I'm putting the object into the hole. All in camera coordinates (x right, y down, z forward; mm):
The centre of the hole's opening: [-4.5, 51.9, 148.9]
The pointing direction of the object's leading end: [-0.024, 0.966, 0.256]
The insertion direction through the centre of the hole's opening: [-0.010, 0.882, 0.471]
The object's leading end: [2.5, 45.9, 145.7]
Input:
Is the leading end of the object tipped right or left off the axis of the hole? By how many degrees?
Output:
left, 1°
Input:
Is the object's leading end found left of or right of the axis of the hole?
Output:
right
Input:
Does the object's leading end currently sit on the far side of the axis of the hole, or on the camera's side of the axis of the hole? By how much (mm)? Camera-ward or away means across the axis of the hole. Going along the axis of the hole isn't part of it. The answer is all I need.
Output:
0 mm
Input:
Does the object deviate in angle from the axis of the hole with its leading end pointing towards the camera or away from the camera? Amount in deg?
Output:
towards, 13°
